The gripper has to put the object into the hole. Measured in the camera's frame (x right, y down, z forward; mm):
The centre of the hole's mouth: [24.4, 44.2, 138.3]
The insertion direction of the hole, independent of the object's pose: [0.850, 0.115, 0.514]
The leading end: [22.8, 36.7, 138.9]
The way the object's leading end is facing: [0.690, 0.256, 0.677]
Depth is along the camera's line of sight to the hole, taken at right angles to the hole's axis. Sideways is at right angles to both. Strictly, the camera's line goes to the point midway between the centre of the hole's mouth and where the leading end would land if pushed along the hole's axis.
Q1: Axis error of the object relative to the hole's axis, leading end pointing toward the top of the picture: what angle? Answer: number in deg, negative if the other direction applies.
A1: -5
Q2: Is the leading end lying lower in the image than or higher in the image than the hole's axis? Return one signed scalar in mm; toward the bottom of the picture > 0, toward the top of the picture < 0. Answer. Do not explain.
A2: -7
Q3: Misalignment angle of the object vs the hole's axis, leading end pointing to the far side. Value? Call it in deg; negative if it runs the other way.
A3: 15
